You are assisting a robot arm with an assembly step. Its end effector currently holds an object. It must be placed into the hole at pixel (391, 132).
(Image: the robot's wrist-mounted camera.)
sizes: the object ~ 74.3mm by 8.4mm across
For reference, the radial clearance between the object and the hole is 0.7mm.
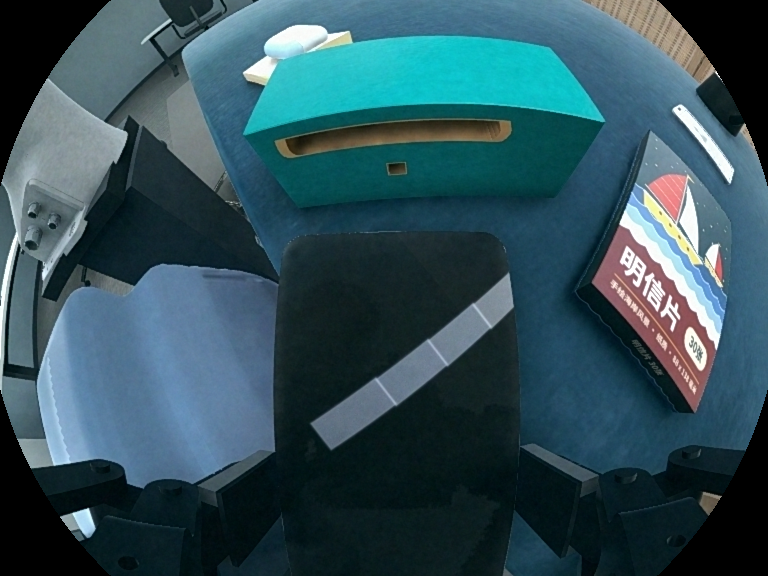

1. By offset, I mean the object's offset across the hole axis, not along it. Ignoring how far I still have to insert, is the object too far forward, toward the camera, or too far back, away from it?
It's too far back.
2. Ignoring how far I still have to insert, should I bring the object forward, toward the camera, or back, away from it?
I should bring it forward.
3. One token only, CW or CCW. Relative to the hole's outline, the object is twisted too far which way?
CW
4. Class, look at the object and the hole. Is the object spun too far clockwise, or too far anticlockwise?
clockwise
